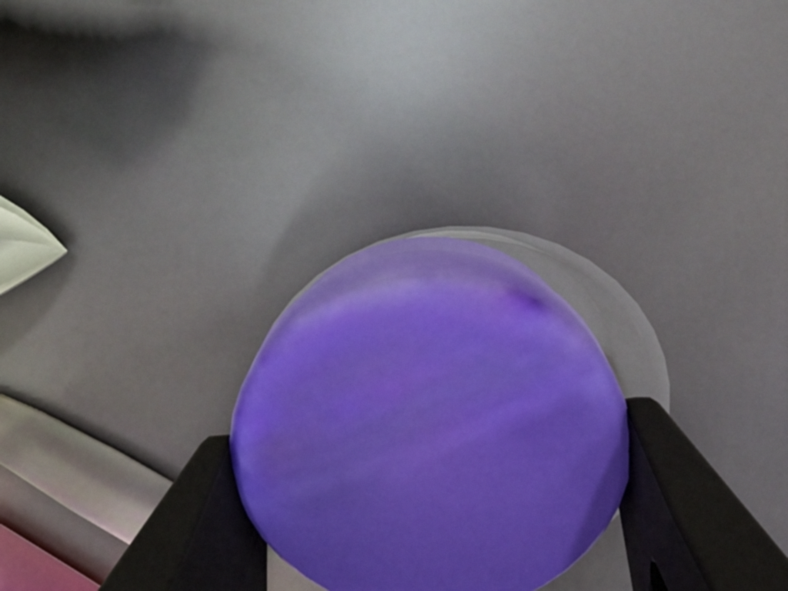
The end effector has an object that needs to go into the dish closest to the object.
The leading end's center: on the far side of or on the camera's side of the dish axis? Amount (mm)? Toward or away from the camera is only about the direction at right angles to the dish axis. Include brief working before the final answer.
Leading end at (428, 381), dish at (457, 422)
Gap along the axis ≈ 11.3 mm
Pushed straight in, it lands at (426, 337)
Its miss has a component of 87.1 px towards the camera
Scale that way ≈ 6.13 px/mm
Offset = 87.1 / 6.13 = 14.2 mm
So: camera's side, 14.2 mm

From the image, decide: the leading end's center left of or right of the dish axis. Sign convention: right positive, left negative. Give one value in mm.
-3.3

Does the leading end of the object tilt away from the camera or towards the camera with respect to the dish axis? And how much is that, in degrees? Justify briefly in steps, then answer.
If it were straight, the object would be seen about 32° from end-on
It's seen about 27° from end-on
Its back end leans 32 - 27 = 5° towards the camera, so its leading end points away from the camera
So: away, 5°

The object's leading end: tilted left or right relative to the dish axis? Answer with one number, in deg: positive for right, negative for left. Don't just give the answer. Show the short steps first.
Leading end at (428, 381)
10 mm back along its center line: (428, 423)
If it were straight, that would be at (431, 429)
The difference has a component of 2.8 px left
At about 9.07 px/mm, that's 2.8 / 9.07 = 0.3 mm
Its back end leans asin(0.3 / 10) = 2° that way, so its leading end points right
So: 2
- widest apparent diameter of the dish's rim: 396 px
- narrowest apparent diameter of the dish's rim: 329 px
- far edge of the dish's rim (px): (470, 570)
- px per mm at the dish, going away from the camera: 5.8
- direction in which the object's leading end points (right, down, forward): [0.05, -0.36, 0.93]
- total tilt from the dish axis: 5°
